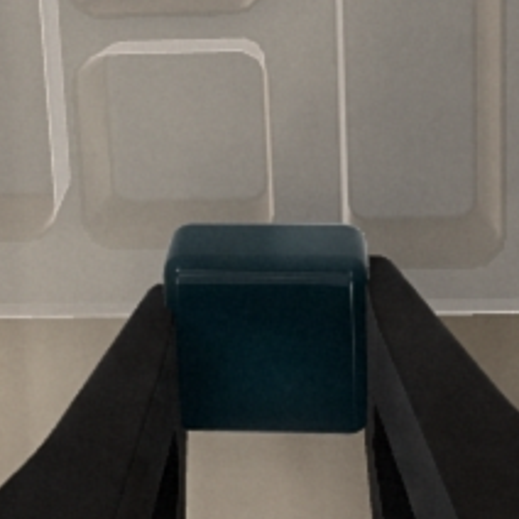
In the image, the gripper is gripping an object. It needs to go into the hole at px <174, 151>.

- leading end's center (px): (271,300)
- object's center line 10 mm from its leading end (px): (266,356)
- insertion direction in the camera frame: [0.08, -0.17, 0.98]
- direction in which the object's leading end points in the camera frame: [0.09, -0.30, 0.95]
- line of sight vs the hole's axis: 19°
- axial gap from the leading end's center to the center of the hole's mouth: 8 mm
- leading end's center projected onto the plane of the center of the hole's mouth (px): (273,268)

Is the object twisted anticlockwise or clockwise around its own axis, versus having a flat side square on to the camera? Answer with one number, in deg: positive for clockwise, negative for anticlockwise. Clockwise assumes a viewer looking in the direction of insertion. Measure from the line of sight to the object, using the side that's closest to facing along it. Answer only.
-6

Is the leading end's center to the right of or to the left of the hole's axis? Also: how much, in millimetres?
right, 14 mm

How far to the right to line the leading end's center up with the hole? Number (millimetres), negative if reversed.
-14

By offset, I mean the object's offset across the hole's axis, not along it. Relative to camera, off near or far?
Far

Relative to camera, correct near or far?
Near

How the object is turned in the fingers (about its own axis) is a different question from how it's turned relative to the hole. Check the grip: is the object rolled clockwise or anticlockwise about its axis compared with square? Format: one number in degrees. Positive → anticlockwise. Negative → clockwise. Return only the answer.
0

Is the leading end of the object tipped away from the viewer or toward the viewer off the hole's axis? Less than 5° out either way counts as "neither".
toward

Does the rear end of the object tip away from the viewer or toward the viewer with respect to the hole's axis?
away
